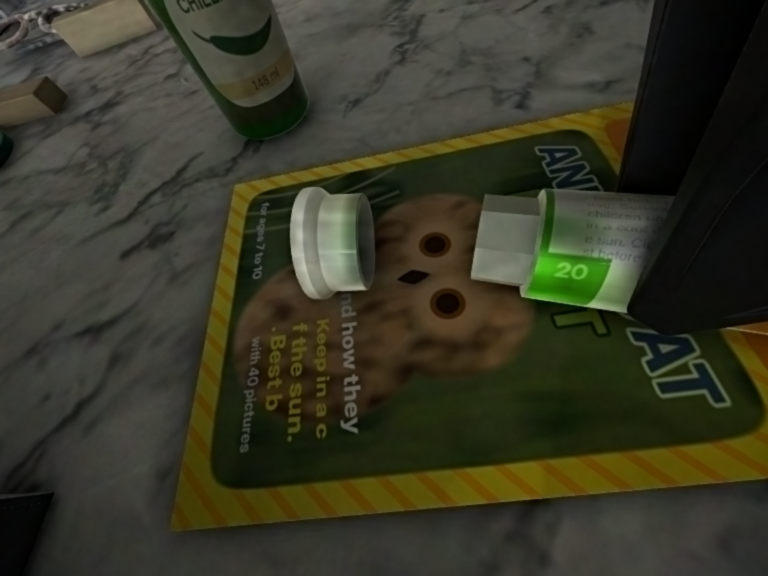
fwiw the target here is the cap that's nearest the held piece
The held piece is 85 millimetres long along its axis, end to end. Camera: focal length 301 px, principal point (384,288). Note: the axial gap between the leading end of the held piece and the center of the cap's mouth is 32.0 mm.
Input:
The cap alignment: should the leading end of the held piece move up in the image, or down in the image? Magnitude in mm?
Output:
up, 0.1 mm
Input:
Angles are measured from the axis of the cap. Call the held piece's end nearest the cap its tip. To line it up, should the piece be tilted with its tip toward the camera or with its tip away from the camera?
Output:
Tilt it 10° with its tip toward the camera.
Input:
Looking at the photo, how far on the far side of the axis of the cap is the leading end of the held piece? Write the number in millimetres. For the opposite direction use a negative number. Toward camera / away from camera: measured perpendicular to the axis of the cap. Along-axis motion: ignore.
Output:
-2.4
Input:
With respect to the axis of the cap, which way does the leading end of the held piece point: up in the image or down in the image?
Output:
up
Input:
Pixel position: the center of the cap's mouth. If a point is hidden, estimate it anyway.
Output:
(367,242)
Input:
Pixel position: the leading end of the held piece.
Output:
(477,238)
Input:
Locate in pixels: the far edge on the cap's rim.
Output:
(374,242)
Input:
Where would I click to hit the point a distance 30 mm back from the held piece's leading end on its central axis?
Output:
(599,252)
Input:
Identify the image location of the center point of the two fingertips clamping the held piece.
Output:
(632,276)
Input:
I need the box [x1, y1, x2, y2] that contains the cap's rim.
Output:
[357, 199, 374, 284]
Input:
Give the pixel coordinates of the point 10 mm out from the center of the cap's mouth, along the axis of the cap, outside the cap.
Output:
(399,241)
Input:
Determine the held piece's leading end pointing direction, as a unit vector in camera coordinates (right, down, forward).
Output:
[-0.94, -0.16, 0.29]
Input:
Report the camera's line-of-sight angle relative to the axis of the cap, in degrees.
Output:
79 degrees
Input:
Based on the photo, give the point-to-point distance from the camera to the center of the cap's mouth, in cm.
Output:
9.3 cm
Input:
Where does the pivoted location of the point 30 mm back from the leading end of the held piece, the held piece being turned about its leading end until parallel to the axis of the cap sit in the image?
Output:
(593,234)
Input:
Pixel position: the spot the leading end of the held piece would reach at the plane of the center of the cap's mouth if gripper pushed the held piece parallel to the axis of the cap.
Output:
(365,243)
